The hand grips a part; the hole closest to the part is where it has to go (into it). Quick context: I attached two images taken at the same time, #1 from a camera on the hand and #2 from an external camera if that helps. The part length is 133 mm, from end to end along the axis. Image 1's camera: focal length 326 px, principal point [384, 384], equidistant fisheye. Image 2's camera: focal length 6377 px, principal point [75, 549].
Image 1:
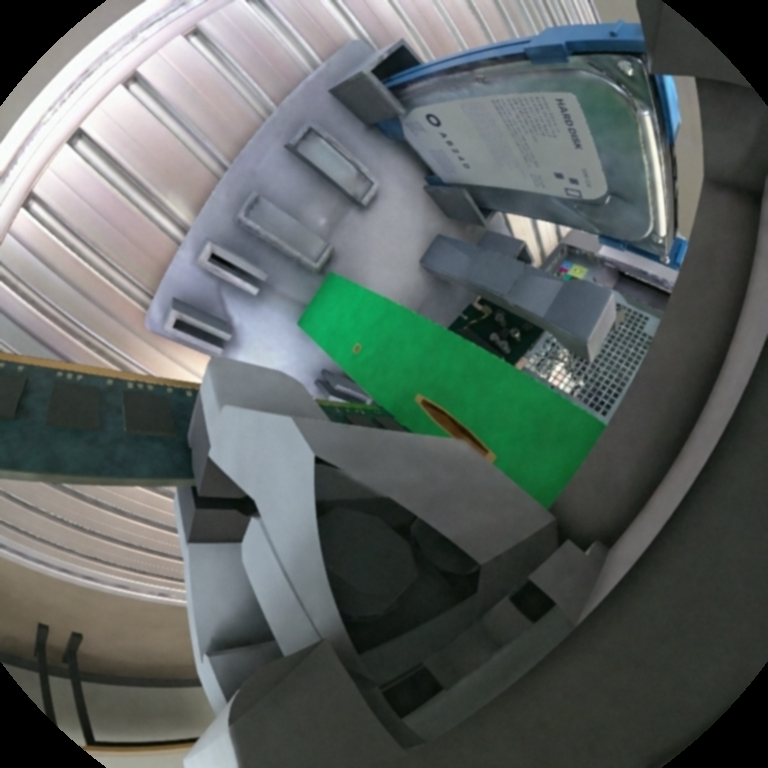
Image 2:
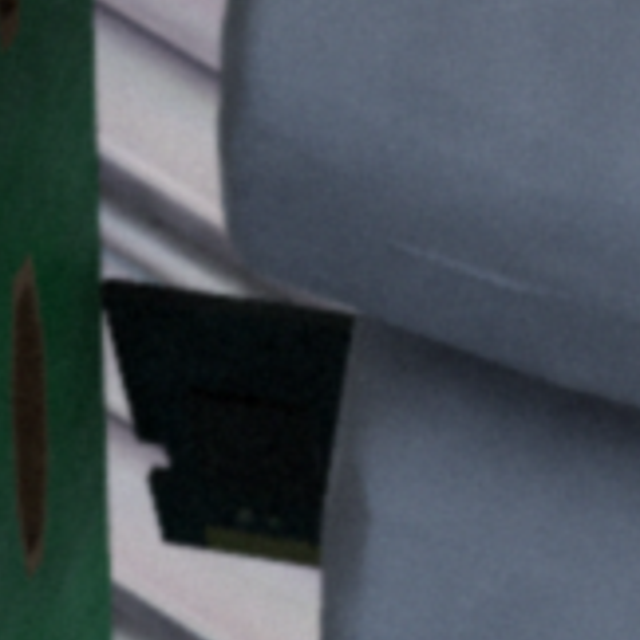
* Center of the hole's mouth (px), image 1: [451, 425]
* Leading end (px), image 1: [409, 431]
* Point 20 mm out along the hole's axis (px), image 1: [418, 410]
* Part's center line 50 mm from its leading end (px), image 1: [288, 428]
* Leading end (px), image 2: [133, 413]
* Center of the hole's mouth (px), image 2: [29, 422]
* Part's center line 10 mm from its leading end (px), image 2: [262, 435]
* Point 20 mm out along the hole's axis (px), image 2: [283, 522]
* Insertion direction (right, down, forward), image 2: [-0.90, -0.36, 0.26]
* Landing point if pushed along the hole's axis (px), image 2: [97, 399]
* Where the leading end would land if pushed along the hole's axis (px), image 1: [414, 433]
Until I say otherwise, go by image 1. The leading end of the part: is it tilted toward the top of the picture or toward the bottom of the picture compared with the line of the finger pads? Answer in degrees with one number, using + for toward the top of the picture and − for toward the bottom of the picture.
0
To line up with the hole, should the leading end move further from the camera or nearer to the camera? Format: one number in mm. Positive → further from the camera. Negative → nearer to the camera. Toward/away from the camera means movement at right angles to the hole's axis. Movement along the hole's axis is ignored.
-13
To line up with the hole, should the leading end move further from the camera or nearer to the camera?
Nearer
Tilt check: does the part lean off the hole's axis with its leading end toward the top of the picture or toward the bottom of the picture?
Up
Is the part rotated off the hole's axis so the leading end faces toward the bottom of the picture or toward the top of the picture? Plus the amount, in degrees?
Up, 10 degrees
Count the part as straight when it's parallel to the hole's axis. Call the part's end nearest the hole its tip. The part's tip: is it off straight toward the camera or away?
Away, by 6°.
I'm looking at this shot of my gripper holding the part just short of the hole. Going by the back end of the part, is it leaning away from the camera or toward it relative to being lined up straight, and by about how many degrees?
Toward the camera, 6°
